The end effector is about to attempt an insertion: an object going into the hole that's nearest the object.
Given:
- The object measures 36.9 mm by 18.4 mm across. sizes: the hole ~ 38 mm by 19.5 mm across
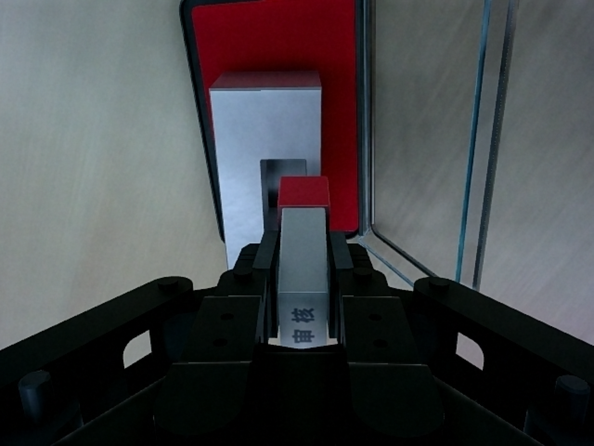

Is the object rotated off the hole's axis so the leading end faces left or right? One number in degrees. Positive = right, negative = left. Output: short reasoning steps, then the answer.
Leading end at (304, 216)
50 mm back along its center line: (303, 302)
If it were straight, that would be at (305, 289)
The difference has a component of 1.4 px left
At about 3.2 px/mm, that's 1.4 / 3.2 = 0.4 mm
Its rear end leans asin(0.4 / 50) = 0° that way
Final answer: 0
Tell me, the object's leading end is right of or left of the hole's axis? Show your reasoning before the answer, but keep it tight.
Leading end at (304, 216), hole at (284, 200)
Gap along the axis ≈ 14.2 mm
Pushed straight in, it lands at (304, 201)
Its miss has a component of 19.6 px right
Scale that way ≈ 2.29 px/mm
Offset = 19.6 / 2.29 = 8.6 mm
Final answer: right
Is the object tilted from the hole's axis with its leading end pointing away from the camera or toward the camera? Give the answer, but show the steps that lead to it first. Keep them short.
If it were straight, the object would be seen about 27° from end-on
It's seen about 33° from end-on
Its rear end leans 33 - 27 = 6° away from the camera, so its leading end points toward the camera
Final answer: toward
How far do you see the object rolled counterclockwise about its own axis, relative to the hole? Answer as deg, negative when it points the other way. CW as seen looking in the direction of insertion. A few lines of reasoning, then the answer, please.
Across its leading end, its midline runs from (281, 216) to (326, 215)
Matched to the hole, that would run from (281, 216) to (326, 215)
So it's rolled about 0°
Final answer: 0
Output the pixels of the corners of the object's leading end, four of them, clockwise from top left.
(280, 176), (327, 175), (325, 251), (283, 252)
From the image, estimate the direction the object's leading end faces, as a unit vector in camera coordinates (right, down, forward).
[0.02, -0.55, 0.83]
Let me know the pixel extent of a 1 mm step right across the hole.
2.3
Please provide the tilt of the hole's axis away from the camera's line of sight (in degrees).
25
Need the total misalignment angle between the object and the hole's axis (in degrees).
6
